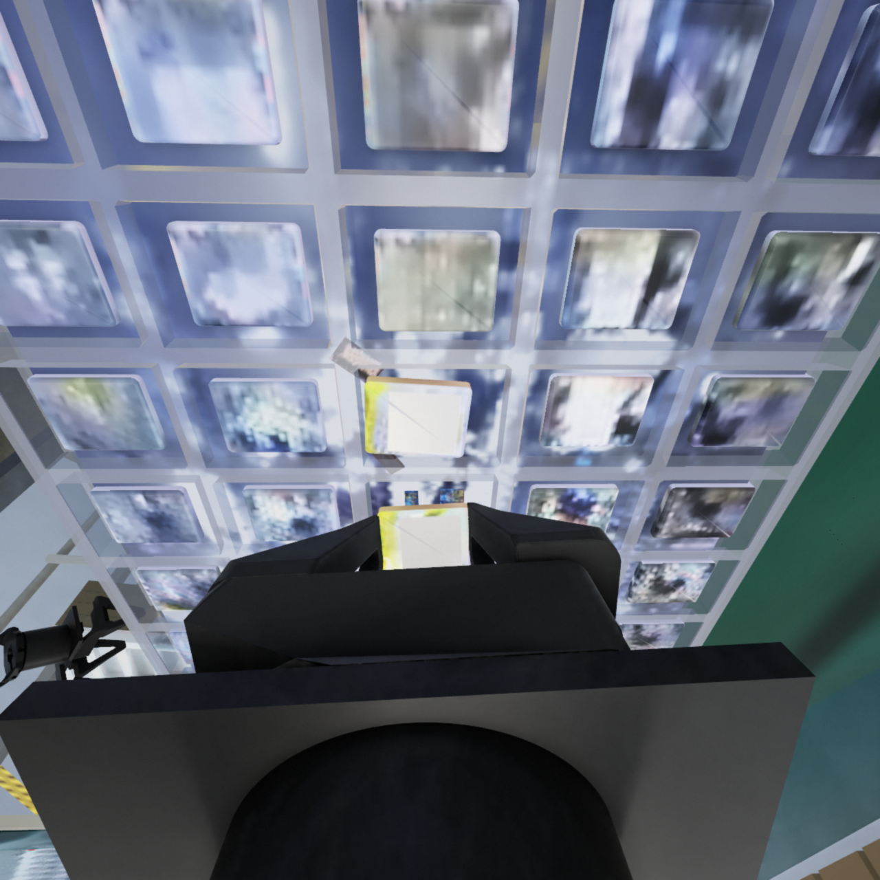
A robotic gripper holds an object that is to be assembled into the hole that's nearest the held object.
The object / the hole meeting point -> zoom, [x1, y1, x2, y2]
[290, 360, 560, 630]
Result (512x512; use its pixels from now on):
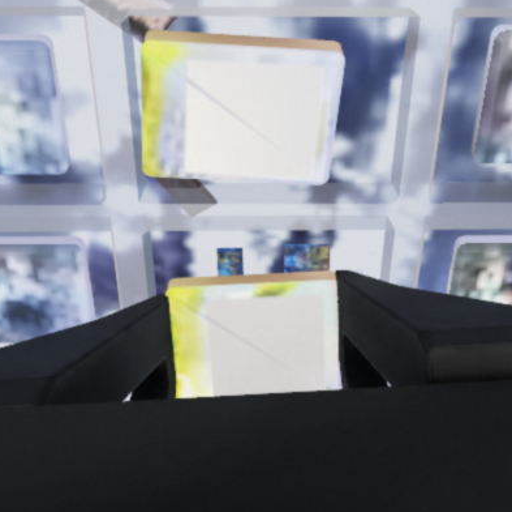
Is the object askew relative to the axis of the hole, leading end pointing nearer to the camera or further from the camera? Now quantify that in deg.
further, 16 degrees
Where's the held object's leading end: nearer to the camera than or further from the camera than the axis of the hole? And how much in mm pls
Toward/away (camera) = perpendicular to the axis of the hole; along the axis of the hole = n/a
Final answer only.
further, 3.9 mm
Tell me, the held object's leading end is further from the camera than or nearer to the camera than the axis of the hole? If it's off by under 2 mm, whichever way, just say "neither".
further
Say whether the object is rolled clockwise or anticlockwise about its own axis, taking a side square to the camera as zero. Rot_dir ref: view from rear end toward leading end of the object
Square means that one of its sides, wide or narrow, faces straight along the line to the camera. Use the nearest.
anticlockwise
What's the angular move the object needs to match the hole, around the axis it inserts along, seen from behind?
3 degrees clockwise
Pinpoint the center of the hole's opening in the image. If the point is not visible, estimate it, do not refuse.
(268, 302)
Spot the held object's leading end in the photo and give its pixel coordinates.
(255, 333)
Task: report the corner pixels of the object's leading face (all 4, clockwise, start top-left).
(166, 276), (338, 268), (340, 388), (177, 396)
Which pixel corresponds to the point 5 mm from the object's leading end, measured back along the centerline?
(256, 347)
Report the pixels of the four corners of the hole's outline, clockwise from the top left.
(141, 230), (395, 229), (379, 365), (154, 368)
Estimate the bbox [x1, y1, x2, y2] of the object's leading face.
[166, 268, 340, 396]
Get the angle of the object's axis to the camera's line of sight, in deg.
31 degrees
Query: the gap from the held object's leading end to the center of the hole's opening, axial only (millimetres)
4.3 mm
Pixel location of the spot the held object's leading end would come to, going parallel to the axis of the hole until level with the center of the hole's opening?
(255, 317)
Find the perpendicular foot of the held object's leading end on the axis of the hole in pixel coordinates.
(268, 319)
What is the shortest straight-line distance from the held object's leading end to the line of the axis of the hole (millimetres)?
4.6 mm
